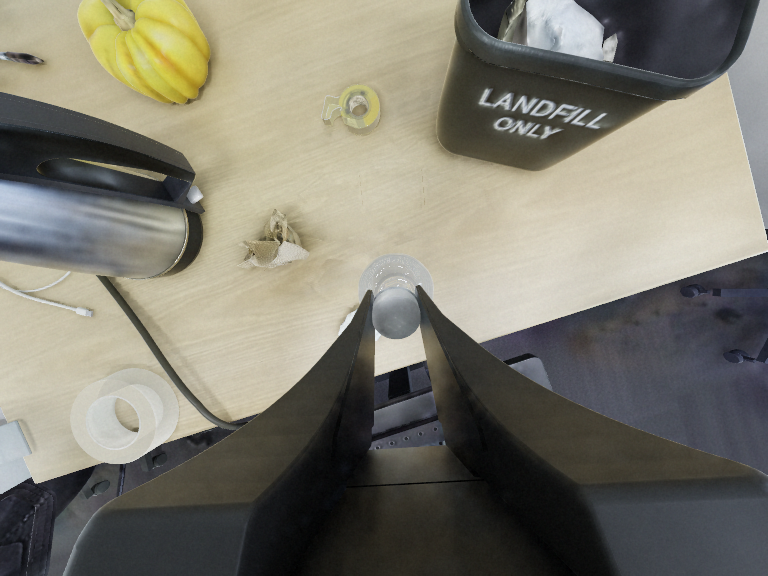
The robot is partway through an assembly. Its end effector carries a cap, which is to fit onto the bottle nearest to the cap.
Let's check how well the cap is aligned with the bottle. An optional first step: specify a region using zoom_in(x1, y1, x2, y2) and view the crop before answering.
zoom_in(340, 280, 440, 380)
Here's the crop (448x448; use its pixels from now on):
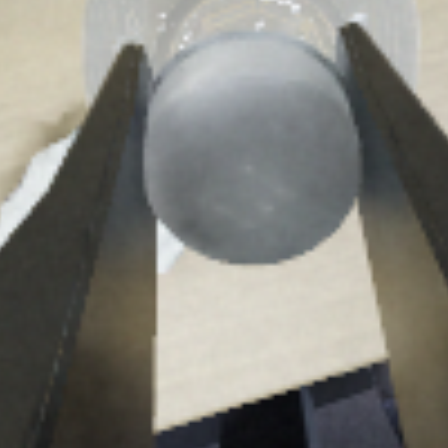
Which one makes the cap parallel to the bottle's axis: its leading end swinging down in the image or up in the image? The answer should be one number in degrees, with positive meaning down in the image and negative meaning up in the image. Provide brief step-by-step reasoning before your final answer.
Leading end at (249, 131)
10 mm back along its center line: (251, 166)
If it were straight, that would be at (251, 144)
The difference has a component of 22.4 px down in the image
At about 8.2 px/mm, that's 22.4 / 8.2 = 2.7 mm
Its tail end leans asin(2.7 / 10) = 16° that way, so its leading end points up in the image
Answer: 16
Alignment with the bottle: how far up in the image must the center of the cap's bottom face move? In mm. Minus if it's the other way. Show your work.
Leading end at (249, 131), bottle at (257, 78)
Gap along the axis ≈ 8.9 mm
Pushed straight on, it lands at (247, 120)
Its miss has a component of 42.4 px down in the image
Scale that way ≈ 7.16 px/mm
Offset = 42.4 / 7.16 = 5.9 mm
Answer: 5.9
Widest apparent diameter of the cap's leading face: 221 px
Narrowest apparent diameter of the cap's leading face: 200 px
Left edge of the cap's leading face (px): (138, 131)
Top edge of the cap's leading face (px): (250, 26)
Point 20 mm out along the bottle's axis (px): (262, 96)
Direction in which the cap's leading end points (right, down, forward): [0.01, -0.34, 0.94]
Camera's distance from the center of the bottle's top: 14.1 cm
